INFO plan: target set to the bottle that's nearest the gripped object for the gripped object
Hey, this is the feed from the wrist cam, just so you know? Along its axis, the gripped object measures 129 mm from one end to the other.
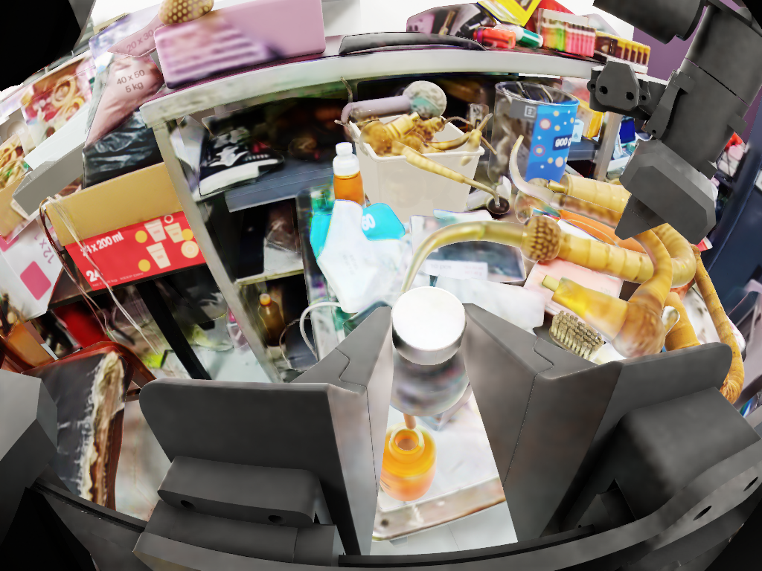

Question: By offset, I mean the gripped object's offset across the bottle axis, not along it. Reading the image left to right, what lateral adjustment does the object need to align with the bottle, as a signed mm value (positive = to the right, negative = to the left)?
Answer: -2.2 mm
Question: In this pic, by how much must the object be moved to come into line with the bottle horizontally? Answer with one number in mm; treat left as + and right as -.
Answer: +2.2 mm
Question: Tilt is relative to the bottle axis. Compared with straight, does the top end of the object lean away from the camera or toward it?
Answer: toward
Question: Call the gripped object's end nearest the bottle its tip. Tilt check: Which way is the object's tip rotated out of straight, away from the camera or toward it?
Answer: The tip is rotated 8° away from the camera.
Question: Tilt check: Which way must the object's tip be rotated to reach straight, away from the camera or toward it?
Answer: The tip must be rotated 8° toward the camera.
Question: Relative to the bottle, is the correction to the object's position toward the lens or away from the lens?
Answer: Toward the lens
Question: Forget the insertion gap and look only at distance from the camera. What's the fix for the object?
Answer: Move it toward the camera.
